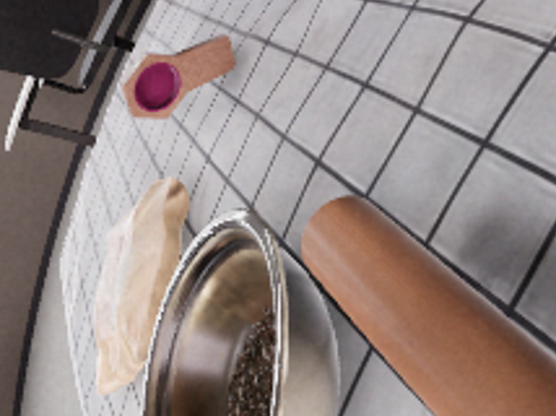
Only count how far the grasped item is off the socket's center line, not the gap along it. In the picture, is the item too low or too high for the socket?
It's too low in the picture.
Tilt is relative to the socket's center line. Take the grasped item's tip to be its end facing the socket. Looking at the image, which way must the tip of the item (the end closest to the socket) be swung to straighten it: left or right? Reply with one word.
left
